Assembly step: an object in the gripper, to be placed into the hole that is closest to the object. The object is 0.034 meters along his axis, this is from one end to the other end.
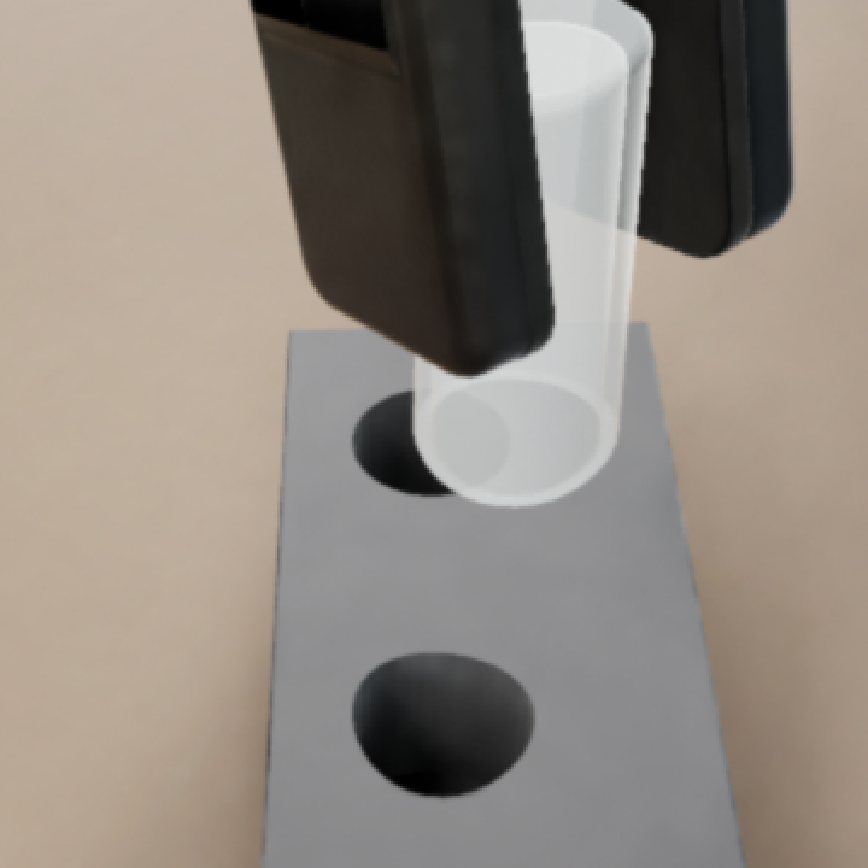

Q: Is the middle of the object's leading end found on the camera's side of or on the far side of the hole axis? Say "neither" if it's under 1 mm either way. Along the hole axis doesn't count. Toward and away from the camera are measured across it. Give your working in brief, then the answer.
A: Leading end at (513,434), hole at (441,720)
Gap along the axis ≈ 39.4 mm
Pushed straight in, it lands at (489,734)
Its miss has a component of 10.6 px towards the camera
Scale that way ≈ 8.21 px/mm
Offset = 10.6 / 8.21 = 1.3 mm
Answer: camera's side
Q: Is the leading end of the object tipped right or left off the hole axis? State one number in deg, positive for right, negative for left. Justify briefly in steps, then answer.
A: Leading end at (513,434)
30 mm back along its center line: (530,97)
If it were straight, that would be at (540,95)
The difference has a component of 9.5 px left
At about 15.69 px/mm, that's 9.5 / 15.69 = 0.6 mm
Its back end leans asin(0.6 / 30) = 1° that way, so its leading end points right
Answer: 1
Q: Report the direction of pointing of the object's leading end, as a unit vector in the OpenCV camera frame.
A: [0.12, 0.66, 0.74]
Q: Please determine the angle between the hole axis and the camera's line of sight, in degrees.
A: 37
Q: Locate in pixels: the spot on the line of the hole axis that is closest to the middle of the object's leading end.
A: (454,420)
